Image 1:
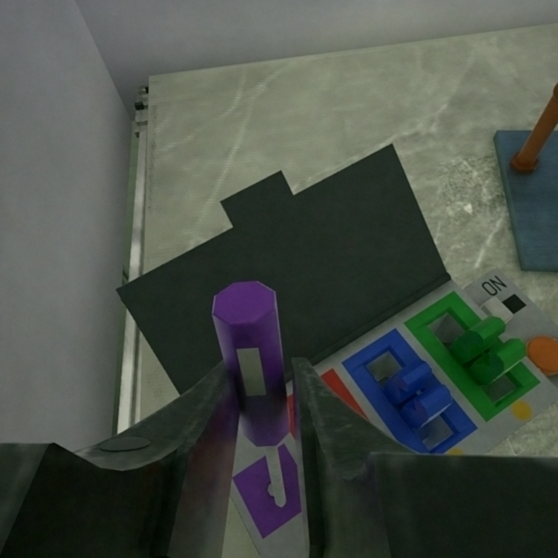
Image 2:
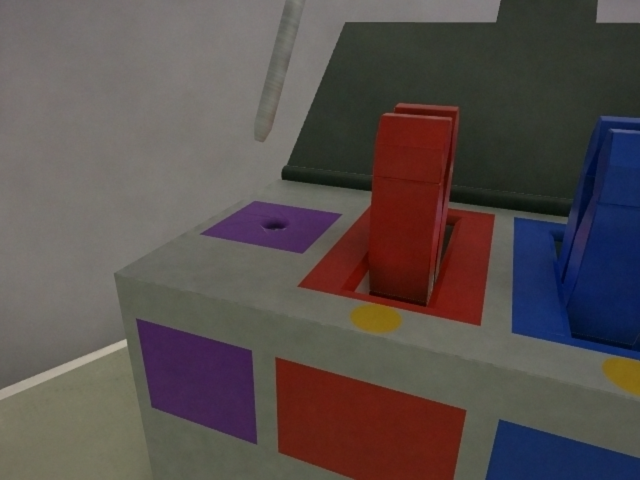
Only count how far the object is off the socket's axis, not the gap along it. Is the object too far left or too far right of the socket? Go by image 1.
right
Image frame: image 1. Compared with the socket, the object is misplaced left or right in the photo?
Right
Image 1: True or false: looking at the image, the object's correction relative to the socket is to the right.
False
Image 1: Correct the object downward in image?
No
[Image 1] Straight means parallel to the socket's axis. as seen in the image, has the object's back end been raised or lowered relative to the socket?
it's been raised.
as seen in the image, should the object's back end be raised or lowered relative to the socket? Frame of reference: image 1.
it should be lowered.
